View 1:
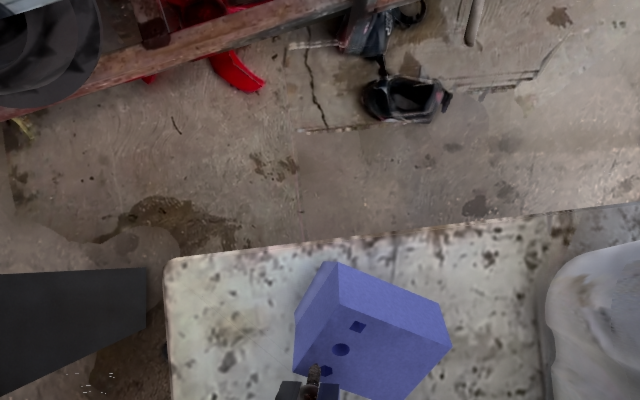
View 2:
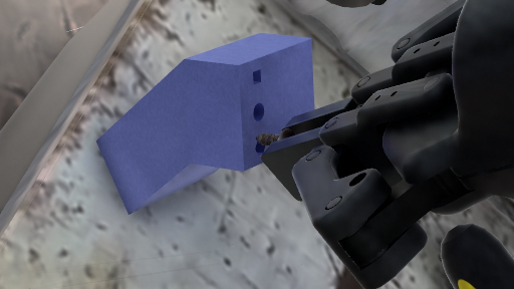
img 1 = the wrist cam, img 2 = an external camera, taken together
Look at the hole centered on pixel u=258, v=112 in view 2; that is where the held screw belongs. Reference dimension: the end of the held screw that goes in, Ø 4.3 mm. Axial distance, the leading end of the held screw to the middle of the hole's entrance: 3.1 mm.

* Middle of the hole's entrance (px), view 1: (340, 349)
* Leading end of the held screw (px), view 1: (315, 364)
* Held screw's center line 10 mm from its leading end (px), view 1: (312, 385)
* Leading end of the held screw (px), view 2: (256, 138)
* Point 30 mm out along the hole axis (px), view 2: (331, 121)
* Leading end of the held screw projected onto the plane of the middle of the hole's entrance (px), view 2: (249, 137)
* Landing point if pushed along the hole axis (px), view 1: (316, 357)

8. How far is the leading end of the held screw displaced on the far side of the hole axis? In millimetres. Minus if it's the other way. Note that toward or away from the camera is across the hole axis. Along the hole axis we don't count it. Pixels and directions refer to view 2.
-3.5

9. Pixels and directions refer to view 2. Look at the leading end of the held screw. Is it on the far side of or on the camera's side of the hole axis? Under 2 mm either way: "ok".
Camera's side

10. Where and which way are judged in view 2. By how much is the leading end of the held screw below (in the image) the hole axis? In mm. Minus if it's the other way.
+9.0

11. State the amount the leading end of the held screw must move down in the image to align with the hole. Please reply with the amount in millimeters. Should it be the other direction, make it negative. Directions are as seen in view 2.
-9.0

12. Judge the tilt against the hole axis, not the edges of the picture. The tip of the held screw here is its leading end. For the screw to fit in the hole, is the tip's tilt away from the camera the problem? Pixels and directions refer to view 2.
Yes

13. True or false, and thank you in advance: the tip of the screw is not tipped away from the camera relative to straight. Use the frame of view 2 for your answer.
False

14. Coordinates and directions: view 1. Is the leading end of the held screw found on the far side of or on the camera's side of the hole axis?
Far side

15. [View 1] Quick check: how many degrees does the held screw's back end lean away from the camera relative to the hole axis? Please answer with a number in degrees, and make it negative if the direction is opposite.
-6.9

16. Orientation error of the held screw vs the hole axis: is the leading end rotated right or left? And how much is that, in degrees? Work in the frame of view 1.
6.2° right

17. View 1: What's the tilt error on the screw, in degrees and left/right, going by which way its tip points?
6.2° right
